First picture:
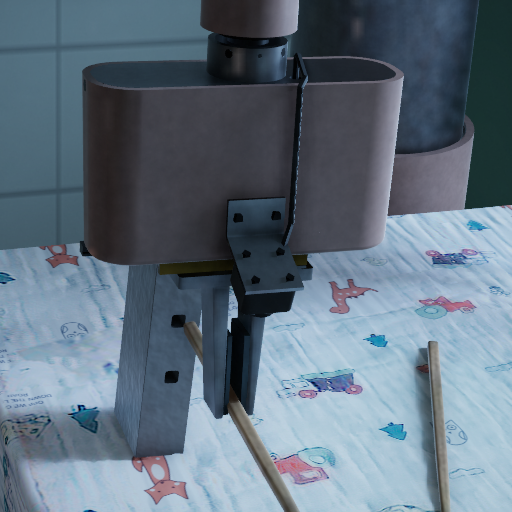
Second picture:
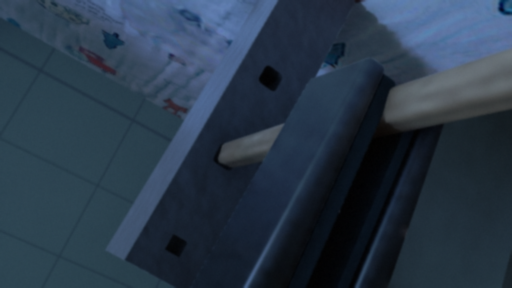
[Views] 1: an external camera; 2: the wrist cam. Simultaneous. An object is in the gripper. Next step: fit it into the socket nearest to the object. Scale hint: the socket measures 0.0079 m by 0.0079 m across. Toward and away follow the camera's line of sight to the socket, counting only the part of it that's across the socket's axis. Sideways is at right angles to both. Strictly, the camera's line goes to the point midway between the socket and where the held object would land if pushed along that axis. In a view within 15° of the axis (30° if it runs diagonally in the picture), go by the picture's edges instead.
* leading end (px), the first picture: [188, 325]
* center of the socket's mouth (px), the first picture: [178, 321]
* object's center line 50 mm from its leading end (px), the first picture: [214, 372]
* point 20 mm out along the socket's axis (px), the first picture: [188, 338]
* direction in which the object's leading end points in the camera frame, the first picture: [-0.30, -0.43, 0.85]
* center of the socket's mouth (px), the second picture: [226, 156]
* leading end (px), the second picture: [227, 156]
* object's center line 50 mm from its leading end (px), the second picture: [301, 136]
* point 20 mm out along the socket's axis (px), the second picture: [247, 150]
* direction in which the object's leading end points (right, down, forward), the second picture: [-0.41, 0.12, 0.91]
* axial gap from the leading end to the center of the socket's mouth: 10 mm
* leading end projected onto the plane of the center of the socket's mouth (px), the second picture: [217, 159]
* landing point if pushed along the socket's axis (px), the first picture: [183, 316]
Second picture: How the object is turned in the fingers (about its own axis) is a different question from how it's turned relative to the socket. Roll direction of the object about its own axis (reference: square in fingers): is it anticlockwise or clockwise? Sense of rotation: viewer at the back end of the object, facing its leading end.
anticlockwise
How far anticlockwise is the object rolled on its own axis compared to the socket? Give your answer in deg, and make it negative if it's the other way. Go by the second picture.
12
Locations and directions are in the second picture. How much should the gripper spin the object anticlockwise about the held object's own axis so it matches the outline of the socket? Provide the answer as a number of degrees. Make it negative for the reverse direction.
-12
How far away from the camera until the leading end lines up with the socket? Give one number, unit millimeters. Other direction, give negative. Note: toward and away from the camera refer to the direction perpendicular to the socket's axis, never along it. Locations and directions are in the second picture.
4
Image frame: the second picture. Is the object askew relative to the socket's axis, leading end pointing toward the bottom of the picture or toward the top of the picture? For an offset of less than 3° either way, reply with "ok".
ok
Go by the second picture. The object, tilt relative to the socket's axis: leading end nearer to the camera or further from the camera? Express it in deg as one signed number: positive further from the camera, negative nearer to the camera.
-1
